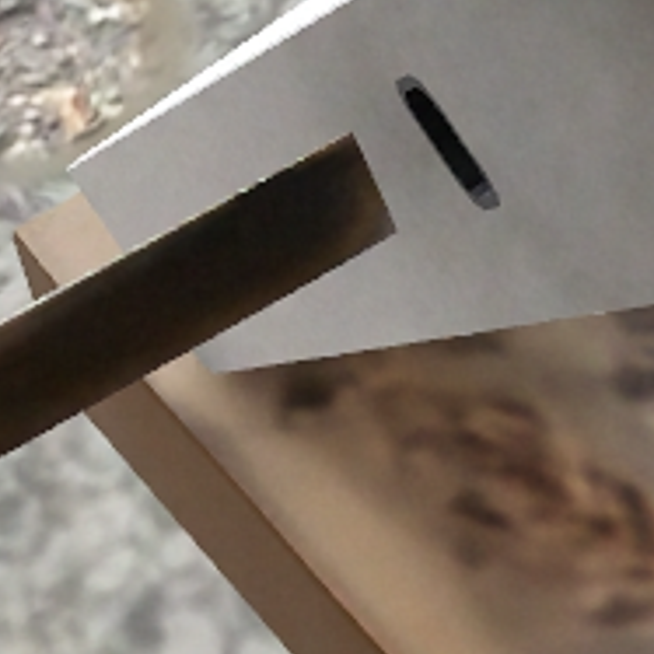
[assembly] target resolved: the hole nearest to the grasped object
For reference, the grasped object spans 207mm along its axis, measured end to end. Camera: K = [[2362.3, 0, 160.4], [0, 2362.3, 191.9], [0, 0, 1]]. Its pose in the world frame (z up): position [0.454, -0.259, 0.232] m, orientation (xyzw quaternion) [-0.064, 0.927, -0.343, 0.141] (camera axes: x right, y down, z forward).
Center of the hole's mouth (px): (447, 143)
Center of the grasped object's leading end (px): (374, 182)
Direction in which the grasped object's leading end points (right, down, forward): [0.83, -0.44, 0.35]
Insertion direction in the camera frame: [0.79, -0.56, 0.27]
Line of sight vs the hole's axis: 68°
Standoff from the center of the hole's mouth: 7.5 mm
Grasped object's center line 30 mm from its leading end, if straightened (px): (73, 402)
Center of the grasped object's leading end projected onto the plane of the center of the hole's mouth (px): (444, 130)

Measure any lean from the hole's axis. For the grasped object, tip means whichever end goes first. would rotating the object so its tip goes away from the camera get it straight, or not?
no

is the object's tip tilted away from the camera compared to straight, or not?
yes

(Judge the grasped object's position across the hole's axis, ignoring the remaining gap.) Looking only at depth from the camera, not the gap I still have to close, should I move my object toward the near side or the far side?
Toward the far side.

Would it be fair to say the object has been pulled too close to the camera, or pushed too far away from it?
pulled

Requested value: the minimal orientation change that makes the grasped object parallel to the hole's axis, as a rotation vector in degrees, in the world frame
[-6, 6, 2]

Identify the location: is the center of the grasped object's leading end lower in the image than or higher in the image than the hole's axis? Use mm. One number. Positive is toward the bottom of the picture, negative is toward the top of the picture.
-1.0

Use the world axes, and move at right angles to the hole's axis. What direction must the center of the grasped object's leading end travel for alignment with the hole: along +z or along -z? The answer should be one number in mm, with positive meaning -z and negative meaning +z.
1.6

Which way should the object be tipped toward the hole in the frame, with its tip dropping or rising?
rising
